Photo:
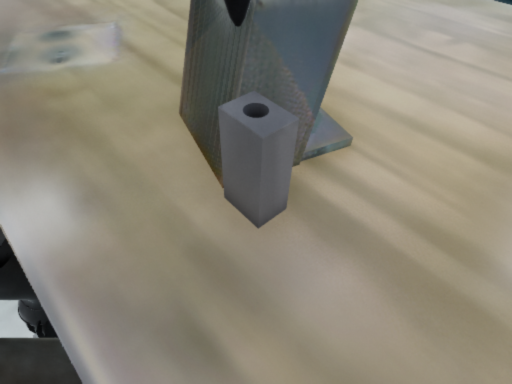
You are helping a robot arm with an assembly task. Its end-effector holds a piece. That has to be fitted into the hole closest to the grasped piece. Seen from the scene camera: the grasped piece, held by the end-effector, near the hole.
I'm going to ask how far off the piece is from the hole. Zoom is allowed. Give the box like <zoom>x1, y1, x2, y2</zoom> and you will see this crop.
<zoom>160, 0, 310, 150</zoom>
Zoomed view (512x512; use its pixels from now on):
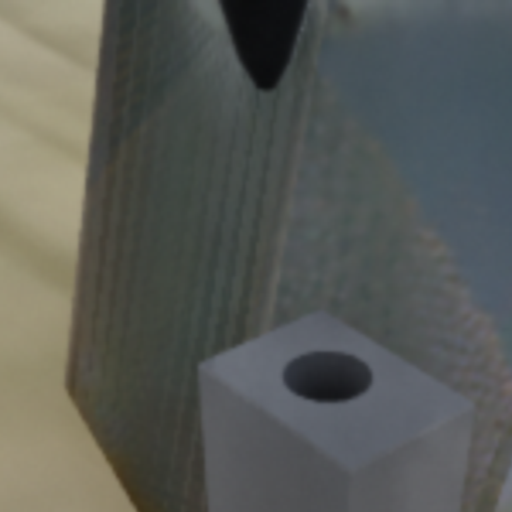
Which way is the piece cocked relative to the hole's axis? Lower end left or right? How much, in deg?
Right, 1 degree
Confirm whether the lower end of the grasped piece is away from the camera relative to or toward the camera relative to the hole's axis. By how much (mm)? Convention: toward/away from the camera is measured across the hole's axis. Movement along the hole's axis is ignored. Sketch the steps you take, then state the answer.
Lower end at (266, 86), hole at (327, 376)
Gap along the axis ≈ 33.9 mm
Pushed straight in, it lands at (270, 362)
Its miss has a component of 12.5 px away from the camera
Scale that way ≈ 4.38 px/mm
Offset = 12.5 / 4.38 = 2.9 mm
So: Away, 2.9 mm
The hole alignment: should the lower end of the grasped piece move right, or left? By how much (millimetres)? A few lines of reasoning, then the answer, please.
Lower end at (266, 86), hole at (327, 376)
Gap along the axis ≈ 33.9 mm
Pushed straight in, it lands at (270, 362)
Its miss has a component of 57.6 px left
Scale that way ≈ 7.81 px/mm
Offset = 57.6 / 7.81 = 7.4 mm
So: Right, 7.4 mm
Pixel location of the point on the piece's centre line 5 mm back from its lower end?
(264, 35)
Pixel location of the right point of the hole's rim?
(373, 376)
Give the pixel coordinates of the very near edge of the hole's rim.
(328, 402)
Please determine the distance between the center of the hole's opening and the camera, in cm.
14.7 cm
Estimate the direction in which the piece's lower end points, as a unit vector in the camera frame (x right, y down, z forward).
[-0.02, 0.67, 0.74]
